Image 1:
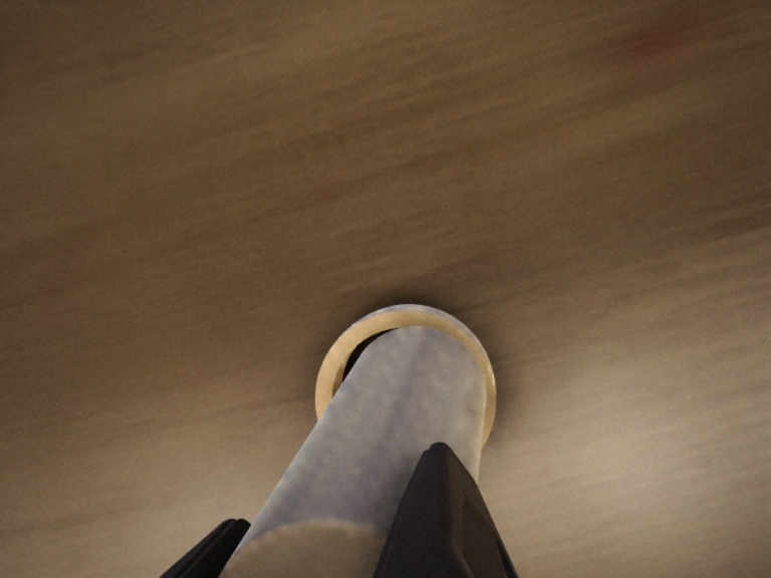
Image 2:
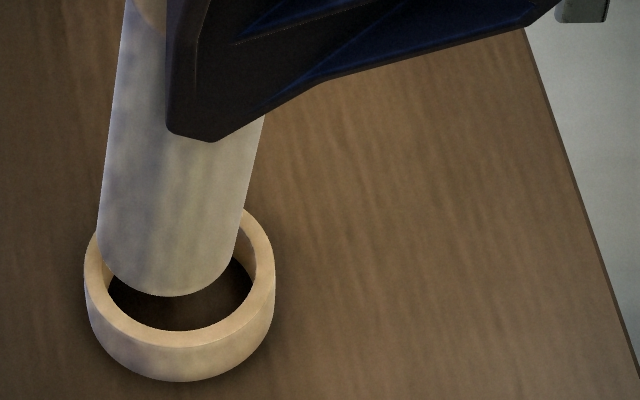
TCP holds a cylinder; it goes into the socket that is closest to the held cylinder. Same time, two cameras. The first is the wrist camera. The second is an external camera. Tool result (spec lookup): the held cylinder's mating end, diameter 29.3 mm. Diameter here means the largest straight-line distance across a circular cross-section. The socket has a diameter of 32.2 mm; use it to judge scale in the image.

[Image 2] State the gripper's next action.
Tilt the cylinder's tail end 7° left and 4° to the far side, pivoting on its leading end. Move the cylinder 2.6 mm right and 3.8 mm to the near side. Then push it straight in.
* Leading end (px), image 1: (418,391)
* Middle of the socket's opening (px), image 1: (404,400)
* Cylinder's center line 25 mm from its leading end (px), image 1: (404,433)
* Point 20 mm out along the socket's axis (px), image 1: (397,420)
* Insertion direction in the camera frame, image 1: [0.10, -0.07, 0.99]
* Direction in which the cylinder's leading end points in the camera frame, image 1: [0.14, -0.20, 0.97]
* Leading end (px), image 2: (165,237)
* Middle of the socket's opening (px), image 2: (179,265)
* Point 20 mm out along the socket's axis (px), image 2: (176,211)
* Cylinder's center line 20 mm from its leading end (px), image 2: (174,187)
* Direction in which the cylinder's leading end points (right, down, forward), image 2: [-0.15, 0.52, 0.84]
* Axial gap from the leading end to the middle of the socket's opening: 5.2 mm
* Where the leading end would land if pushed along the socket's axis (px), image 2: (166,251)
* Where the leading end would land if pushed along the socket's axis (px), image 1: (419,386)
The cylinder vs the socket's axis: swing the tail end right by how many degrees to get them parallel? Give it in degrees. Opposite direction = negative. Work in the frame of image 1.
3
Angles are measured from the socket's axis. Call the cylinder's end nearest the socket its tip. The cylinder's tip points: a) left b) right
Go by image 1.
b
